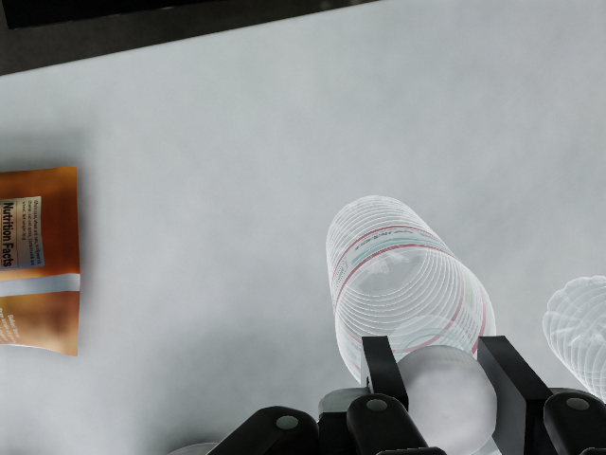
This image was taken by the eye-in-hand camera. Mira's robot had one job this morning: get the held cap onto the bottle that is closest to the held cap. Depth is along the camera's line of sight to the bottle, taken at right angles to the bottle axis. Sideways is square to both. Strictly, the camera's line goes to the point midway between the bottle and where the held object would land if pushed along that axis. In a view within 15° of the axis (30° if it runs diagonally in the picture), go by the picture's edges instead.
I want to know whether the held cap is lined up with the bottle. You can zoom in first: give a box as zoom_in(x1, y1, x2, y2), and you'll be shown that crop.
zoom_in(250, 145, 560, 455)
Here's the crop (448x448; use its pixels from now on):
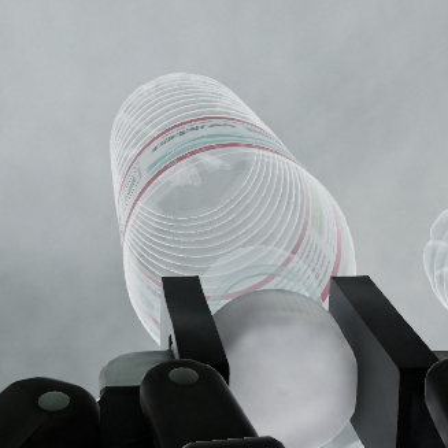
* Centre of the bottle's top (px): (265, 323)
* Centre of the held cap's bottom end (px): (270, 358)
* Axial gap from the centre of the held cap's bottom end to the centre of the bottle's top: 41 mm
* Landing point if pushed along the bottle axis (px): (231, 270)
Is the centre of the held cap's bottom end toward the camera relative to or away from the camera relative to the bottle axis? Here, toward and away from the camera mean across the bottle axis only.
Toward
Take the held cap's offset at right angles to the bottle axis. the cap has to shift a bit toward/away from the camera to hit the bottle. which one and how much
away, 15 mm
